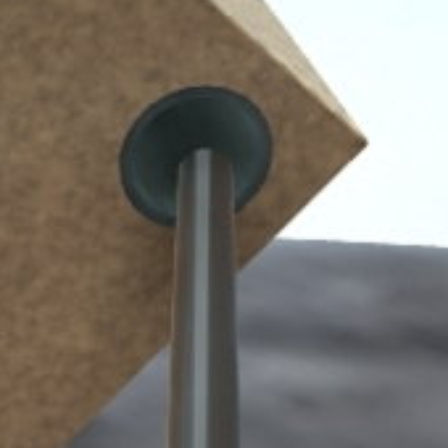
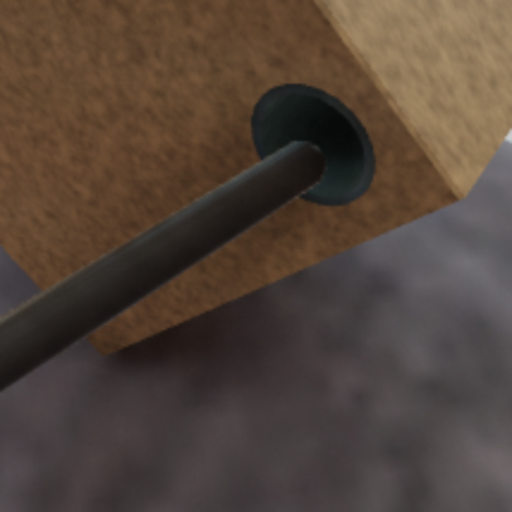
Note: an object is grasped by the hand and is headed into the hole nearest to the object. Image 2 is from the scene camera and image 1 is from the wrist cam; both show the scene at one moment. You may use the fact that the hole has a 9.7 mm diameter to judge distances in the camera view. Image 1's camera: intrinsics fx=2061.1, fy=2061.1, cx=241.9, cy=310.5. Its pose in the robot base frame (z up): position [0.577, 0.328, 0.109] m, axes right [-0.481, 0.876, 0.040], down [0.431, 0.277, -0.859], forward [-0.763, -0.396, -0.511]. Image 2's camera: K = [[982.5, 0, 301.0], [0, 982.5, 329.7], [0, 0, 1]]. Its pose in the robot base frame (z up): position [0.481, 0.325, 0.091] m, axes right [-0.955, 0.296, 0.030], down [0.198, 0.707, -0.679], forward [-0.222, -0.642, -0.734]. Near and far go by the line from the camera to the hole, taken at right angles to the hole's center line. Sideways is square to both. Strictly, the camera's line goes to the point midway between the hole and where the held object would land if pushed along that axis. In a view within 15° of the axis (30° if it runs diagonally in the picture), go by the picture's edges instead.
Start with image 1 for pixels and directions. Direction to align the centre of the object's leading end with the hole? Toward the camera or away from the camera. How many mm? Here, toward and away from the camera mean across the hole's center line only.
toward, 0.6 mm

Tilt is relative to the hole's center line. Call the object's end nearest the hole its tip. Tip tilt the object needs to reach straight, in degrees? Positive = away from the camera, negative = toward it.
-7°

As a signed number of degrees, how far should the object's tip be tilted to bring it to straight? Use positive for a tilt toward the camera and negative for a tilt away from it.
+7°

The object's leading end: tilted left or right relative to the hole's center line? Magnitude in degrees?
right, 13°

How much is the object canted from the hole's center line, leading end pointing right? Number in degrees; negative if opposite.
13
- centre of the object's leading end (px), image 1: (206, 167)
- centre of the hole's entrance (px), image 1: (196, 158)
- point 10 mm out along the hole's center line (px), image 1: (233, 222)
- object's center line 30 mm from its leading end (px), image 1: (203, 392)
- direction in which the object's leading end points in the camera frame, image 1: [-0.01, -0.51, 0.86]
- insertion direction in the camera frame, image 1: [-0.27, -0.50, 0.82]
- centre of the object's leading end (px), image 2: (312, 158)
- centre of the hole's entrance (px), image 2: (311, 147)
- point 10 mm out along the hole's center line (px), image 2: (250, 216)
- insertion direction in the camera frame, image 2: [0.47, -0.64, 0.61]
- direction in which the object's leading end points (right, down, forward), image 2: [0.69, -0.52, 0.51]
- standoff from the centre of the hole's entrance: 0.7 mm
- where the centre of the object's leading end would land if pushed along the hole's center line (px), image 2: (317, 153)
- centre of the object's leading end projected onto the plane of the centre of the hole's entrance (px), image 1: (203, 162)

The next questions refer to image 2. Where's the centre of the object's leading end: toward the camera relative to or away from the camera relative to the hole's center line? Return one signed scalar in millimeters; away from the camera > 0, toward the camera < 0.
0.1
